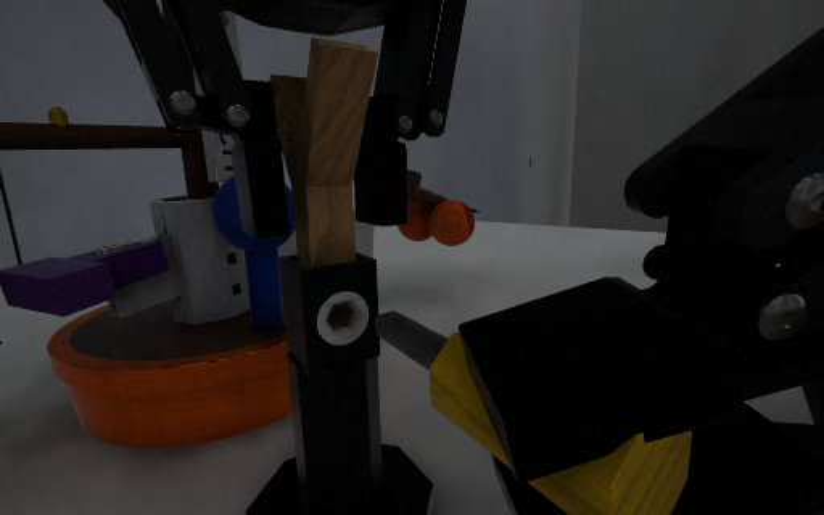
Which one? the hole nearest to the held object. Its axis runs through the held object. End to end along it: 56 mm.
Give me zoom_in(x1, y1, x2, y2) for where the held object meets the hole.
zoom_in(310, 220, 480, 390)
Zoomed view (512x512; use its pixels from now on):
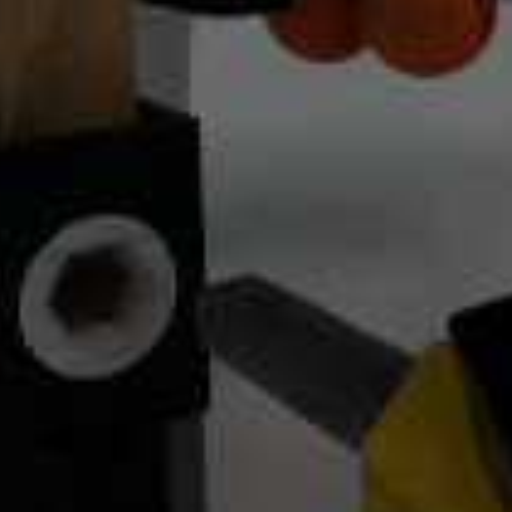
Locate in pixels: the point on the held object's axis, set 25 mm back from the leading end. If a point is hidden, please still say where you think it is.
[434, 435]
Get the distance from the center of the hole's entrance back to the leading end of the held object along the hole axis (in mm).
19.6 mm
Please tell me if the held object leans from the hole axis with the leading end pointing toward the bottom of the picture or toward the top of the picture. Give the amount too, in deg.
down, 1°
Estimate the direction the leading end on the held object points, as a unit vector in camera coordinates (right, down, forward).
[-0.53, -0.15, 0.84]
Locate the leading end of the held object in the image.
[212, 303]
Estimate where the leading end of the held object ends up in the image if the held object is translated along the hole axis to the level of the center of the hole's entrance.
[103, 234]
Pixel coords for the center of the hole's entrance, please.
[100, 296]
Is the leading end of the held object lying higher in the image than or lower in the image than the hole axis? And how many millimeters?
higher, 5.4 mm
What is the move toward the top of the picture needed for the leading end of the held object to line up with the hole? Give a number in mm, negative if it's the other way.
-5.4
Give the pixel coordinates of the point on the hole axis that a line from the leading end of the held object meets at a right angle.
[208, 377]
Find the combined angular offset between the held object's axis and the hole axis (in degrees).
1°
